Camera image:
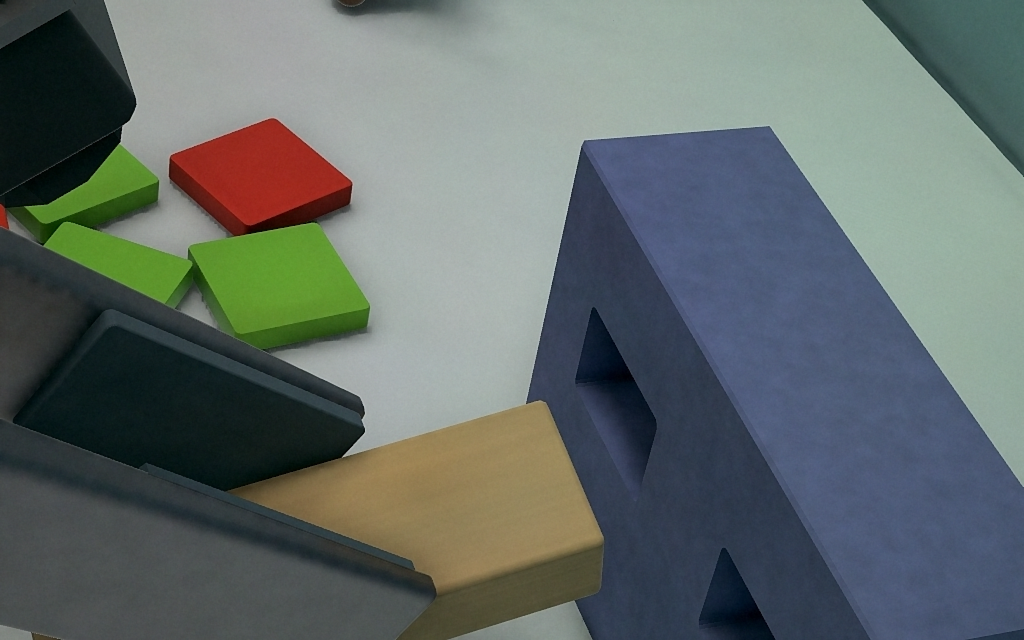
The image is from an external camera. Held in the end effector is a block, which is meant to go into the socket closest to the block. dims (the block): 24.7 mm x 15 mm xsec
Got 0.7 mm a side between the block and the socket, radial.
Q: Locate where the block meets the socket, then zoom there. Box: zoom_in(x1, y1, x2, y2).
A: zoom_in(270, 130, 780, 640)
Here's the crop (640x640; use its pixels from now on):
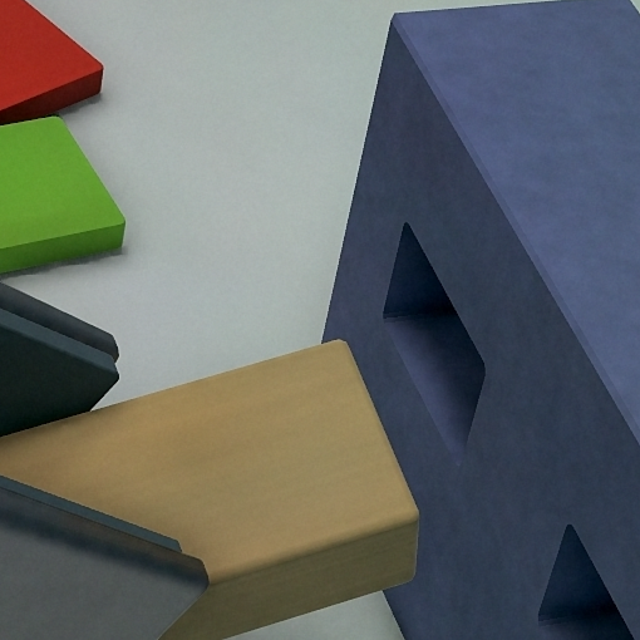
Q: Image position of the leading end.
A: (381, 457)
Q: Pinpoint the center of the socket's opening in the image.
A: (431, 342)
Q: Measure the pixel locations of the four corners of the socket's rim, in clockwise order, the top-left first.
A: (405, 217), (487, 368), (459, 470), (381, 318)
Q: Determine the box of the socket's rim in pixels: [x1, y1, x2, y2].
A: [381, 217, 487, 470]
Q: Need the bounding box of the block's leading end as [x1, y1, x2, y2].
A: [343, 332, 423, 582]
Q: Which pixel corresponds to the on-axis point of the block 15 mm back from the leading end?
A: (253, 495)
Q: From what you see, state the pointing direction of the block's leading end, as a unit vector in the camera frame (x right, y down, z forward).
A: [0.95, -0.27, 0.19]
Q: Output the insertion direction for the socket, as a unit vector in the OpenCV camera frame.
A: [0.93, -0.10, 0.34]
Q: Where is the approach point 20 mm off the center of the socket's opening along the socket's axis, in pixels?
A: (271, 362)
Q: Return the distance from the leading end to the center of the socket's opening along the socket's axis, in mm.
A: 12.5 mm
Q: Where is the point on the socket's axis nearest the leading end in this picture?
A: (332, 355)
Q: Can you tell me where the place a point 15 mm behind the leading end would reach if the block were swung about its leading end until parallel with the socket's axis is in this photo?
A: (254, 475)
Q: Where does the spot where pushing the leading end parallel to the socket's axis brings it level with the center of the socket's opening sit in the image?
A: (484, 442)
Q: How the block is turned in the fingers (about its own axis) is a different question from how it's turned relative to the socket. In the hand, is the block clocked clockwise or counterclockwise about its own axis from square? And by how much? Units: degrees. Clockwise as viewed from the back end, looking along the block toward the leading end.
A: Clockwise, 11.1 deg
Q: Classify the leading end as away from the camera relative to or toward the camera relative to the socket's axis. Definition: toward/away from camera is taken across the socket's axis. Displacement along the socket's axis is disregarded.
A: Toward
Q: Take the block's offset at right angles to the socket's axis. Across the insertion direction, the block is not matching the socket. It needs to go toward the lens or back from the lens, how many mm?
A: Back from the lens, 11.2 mm.
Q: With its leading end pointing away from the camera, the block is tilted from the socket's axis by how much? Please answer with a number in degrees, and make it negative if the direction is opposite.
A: -9.6
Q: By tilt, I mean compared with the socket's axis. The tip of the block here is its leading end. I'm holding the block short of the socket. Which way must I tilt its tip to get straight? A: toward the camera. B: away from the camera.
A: B
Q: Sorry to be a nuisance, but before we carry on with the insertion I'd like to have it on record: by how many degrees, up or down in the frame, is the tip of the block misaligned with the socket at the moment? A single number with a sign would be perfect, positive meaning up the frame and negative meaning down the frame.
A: +8.6°
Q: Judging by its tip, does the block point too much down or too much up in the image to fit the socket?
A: up
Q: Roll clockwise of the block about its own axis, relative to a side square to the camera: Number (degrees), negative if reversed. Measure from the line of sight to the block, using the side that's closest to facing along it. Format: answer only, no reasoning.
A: -28.7
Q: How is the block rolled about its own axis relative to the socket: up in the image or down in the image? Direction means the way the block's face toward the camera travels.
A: Down
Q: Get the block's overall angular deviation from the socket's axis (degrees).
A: 12.9 deg
